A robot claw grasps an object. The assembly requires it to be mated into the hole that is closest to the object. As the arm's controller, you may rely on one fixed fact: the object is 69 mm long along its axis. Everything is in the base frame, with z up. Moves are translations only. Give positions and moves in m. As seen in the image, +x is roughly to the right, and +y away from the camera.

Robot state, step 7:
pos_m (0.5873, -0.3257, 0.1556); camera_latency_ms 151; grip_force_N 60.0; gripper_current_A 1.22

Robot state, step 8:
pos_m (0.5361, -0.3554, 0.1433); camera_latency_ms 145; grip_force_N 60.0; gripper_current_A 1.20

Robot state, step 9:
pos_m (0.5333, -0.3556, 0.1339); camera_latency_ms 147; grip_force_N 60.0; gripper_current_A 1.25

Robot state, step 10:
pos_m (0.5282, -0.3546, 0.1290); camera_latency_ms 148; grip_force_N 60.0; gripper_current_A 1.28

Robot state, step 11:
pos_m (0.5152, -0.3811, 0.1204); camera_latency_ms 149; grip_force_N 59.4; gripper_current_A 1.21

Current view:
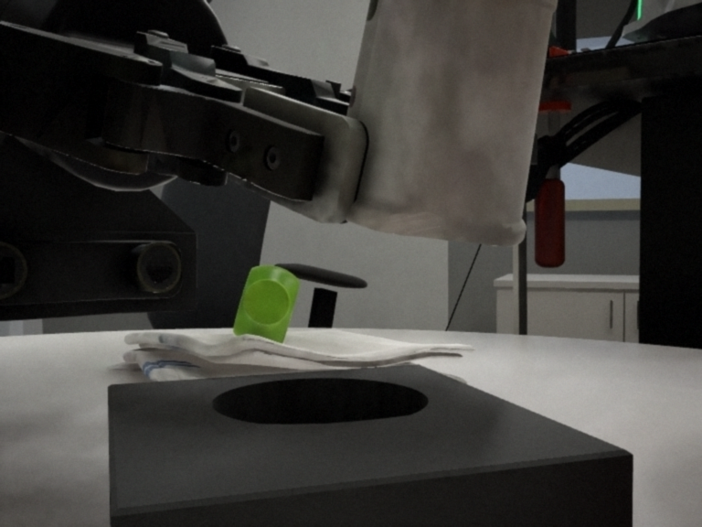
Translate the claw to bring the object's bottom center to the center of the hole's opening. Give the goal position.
(0.4921, -0.3902, 0.0833)

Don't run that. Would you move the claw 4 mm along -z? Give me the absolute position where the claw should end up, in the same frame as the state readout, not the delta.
(0.5152, -0.3811, 0.1164)

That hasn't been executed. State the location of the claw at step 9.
(0.5333, -0.3556, 0.1339)

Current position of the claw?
(0.5152, -0.3811, 0.1204)
